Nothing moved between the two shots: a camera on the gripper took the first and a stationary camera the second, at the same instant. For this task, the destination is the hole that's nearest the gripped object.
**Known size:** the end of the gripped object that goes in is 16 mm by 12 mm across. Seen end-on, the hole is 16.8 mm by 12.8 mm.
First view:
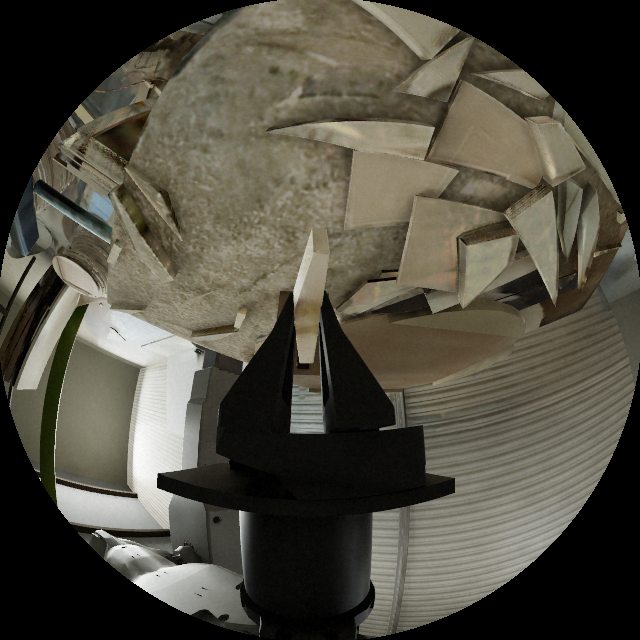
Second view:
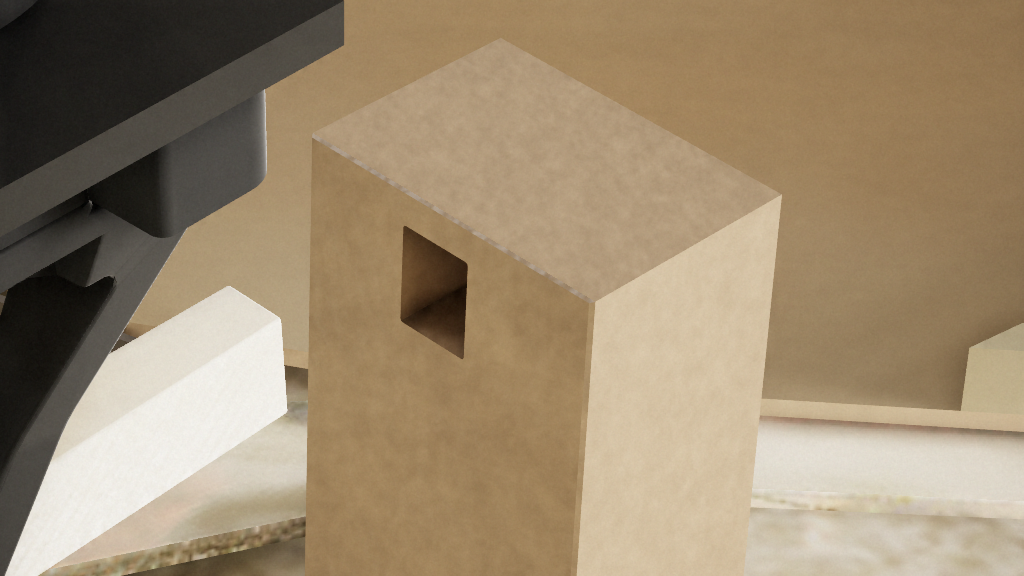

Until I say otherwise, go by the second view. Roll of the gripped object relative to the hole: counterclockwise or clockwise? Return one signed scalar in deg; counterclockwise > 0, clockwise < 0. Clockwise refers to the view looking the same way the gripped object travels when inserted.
3
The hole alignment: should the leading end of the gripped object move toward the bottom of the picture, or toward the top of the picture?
Down
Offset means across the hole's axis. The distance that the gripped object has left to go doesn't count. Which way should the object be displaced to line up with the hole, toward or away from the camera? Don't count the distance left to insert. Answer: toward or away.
away
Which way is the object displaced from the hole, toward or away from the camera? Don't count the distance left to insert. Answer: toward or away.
toward
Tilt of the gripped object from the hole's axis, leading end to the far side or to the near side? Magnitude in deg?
Near side, 1°
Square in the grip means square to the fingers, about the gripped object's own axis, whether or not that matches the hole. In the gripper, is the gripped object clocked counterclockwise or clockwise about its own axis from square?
Counterclockwise
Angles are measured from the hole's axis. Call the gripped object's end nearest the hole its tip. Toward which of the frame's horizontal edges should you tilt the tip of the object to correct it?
Toward the bottom edge
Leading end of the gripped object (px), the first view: [306, 354]
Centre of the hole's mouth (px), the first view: [303, 360]
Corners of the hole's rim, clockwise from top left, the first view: [297, 352], [310, 352], [309, 369], [296, 368]
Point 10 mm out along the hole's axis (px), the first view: [303, 357]
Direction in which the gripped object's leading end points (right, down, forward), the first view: [-0.07, 0.51, 0.86]
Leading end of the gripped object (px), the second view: [260, 347]
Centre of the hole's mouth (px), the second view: [433, 292]
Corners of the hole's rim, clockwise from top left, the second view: [403, 224], [467, 263], [463, 360], [400, 320]
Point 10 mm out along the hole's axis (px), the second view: [382, 320]
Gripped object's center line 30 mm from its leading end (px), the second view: [94, 447]
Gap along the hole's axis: 31.3 mm
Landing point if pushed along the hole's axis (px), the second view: [424, 257]
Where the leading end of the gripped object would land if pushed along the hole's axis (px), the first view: [305, 365]
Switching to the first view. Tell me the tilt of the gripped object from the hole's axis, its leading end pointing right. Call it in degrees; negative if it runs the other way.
1
